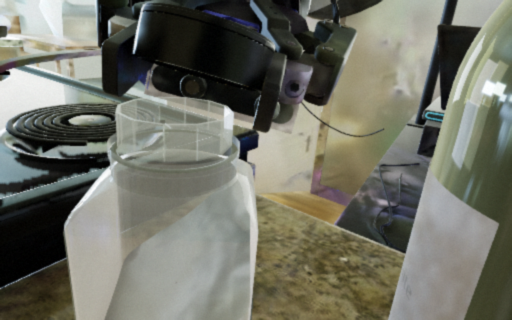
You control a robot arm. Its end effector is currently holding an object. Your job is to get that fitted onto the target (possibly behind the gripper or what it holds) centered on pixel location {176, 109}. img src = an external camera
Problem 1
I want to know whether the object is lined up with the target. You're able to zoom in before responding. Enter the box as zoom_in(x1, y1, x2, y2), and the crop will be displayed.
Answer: zoom_in(30, 0, 320, 290)
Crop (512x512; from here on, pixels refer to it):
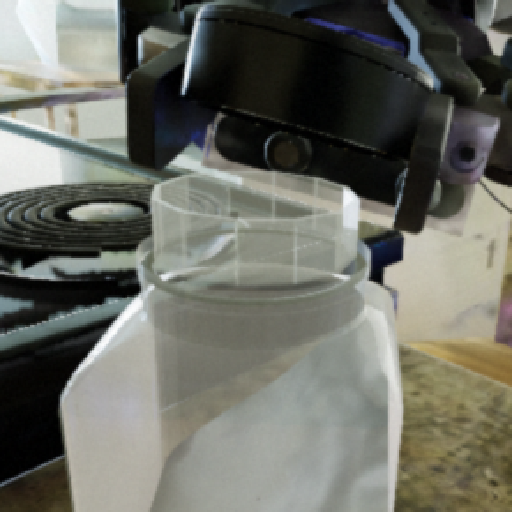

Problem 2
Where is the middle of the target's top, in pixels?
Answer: (257, 192)

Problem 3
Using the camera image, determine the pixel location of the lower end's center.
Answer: (299, 132)

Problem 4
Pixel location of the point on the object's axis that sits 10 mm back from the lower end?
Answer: (310, 90)

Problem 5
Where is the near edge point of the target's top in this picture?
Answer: (254, 221)

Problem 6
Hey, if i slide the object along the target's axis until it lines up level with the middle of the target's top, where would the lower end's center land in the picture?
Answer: (298, 194)

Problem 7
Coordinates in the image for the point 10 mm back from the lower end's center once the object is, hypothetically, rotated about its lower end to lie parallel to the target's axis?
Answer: (300, 88)

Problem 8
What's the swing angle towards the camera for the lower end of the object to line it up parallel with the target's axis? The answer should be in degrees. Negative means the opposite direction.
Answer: -11

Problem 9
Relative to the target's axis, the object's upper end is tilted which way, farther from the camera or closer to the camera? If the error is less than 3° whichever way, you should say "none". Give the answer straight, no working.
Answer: farther

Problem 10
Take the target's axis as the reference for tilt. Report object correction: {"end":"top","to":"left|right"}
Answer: {"end":"top","to":"left"}

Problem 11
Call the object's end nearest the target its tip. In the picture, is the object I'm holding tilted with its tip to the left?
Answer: Yes
